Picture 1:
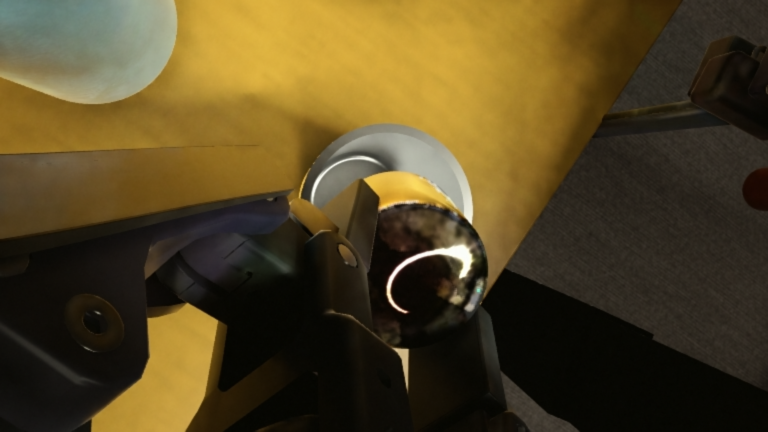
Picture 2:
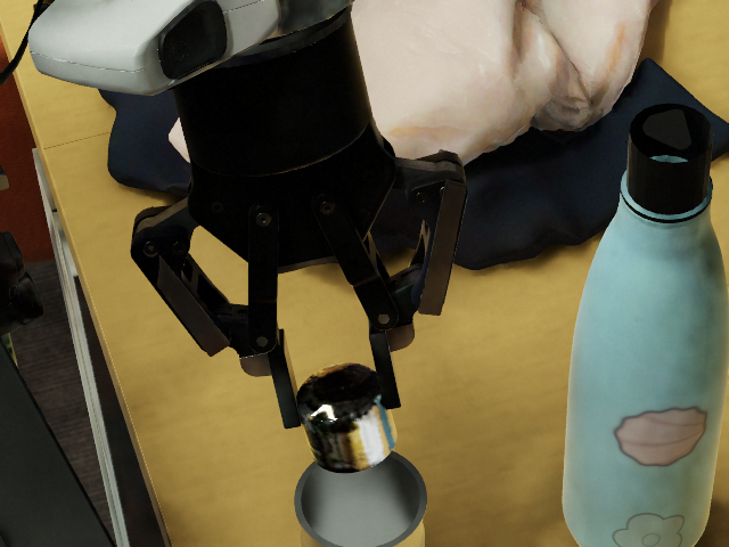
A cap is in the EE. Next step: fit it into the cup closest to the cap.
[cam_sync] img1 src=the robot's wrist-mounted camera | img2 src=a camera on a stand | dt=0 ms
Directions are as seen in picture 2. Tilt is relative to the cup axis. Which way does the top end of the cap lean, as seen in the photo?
Left

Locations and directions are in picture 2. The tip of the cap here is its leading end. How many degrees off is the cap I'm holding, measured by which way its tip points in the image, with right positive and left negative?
10.3°

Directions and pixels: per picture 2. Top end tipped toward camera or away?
away

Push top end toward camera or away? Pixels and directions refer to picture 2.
toward

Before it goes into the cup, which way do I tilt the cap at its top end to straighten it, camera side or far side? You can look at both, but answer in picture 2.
Camera side

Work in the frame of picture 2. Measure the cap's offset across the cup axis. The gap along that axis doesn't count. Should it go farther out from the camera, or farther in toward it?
Farther in toward the camera, 6 mm.

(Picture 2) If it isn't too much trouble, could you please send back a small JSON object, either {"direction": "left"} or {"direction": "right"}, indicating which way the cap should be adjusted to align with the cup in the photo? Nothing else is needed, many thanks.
{"direction": "right"}
